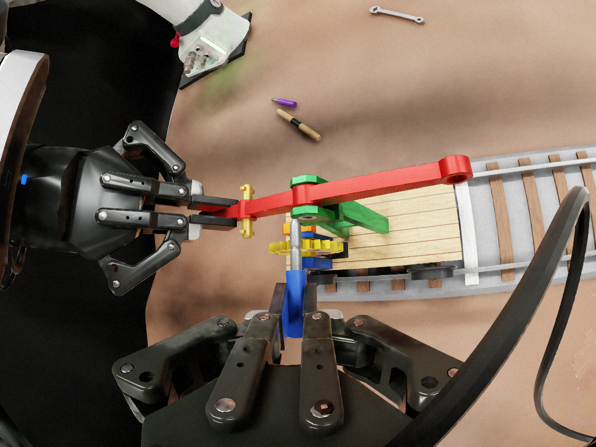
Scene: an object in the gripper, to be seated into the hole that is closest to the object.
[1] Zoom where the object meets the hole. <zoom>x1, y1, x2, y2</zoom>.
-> <zoom>250, 180, 350, 280</zoom>
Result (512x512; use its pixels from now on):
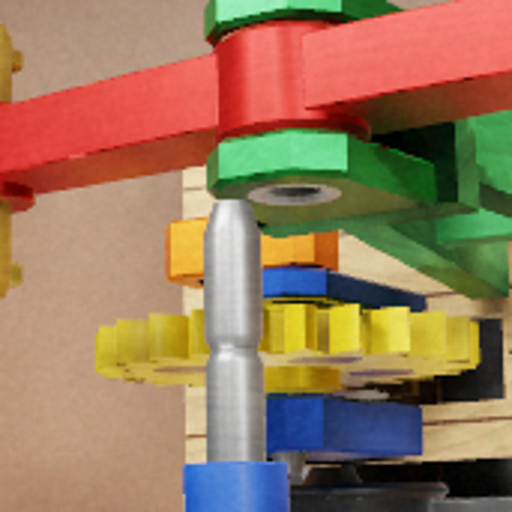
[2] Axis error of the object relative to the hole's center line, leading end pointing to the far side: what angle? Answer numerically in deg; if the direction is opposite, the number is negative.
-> 0.7
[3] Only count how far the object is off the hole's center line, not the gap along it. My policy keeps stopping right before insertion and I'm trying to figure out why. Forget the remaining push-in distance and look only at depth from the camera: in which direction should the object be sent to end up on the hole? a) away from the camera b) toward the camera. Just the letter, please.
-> a
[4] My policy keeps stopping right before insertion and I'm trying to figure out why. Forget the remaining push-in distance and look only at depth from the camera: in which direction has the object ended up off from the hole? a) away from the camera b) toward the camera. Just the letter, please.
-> b
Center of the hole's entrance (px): (294, 193)
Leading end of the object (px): (231, 203)
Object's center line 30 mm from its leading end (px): (236, 452)
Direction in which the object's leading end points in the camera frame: [-0.02, -0.98, 0.21]
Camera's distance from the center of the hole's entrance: 18.2 cm
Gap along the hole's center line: 3 mm
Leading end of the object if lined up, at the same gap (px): (294, 216)
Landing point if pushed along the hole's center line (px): (231, 179)
